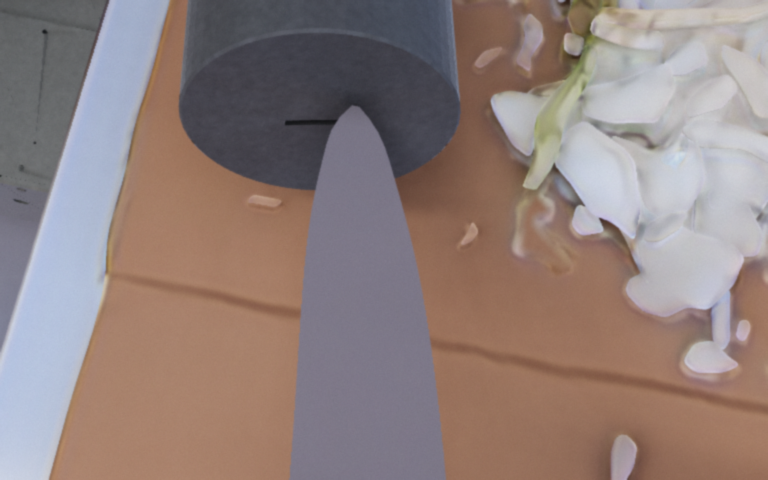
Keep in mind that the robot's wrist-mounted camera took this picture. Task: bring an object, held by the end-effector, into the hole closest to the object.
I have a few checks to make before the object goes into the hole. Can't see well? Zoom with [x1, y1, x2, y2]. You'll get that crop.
[280, 60, 570, 350]
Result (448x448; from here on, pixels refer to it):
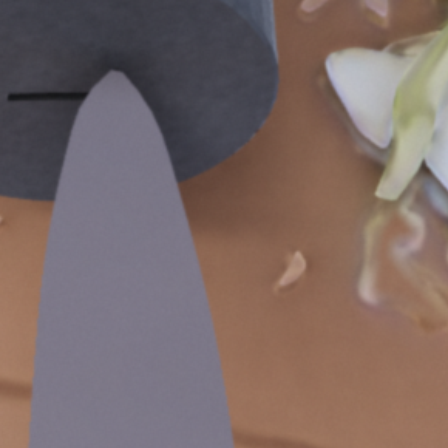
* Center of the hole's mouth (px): (63,96)
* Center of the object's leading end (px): (115,72)
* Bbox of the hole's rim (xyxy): [6, 91, 119, 100]
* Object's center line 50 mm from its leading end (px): (122,314)
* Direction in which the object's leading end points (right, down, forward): [-0.04, -0.67, 0.74]
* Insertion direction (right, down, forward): [-0.03, -0.89, 0.45]
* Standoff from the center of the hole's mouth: 0.0005 m
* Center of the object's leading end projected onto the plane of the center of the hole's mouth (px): (115,70)
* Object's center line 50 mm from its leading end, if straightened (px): (121,397)
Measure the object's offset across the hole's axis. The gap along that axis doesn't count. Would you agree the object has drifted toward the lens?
Yes
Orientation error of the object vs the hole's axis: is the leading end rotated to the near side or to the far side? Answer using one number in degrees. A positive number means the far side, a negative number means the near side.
+21
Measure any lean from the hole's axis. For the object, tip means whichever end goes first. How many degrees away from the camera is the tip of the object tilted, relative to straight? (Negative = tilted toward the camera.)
21°
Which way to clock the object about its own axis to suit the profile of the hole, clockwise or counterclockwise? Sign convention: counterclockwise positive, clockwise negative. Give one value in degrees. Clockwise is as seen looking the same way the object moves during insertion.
+1
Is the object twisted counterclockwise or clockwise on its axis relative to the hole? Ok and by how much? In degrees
Clockwise, 1°
